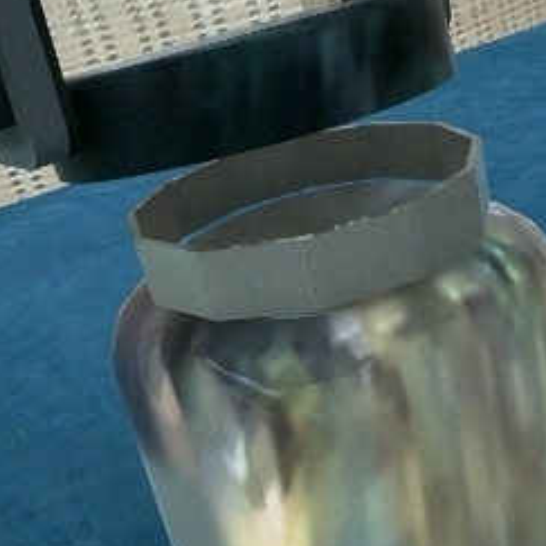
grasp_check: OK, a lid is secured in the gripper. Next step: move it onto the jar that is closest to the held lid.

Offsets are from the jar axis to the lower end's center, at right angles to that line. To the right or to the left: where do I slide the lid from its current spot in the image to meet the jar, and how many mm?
To the right, 5.3 mm
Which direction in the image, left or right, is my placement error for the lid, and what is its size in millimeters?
Left, 5.3 mm
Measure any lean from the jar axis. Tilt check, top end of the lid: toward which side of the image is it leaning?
Left
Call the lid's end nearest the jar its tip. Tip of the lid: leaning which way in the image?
Right
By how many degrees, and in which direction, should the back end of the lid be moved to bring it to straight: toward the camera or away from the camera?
5°, toward the camera
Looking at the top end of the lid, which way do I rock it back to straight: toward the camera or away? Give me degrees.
Toward the camera, 5°
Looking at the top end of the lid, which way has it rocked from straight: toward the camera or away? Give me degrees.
Away from the camera, 5°
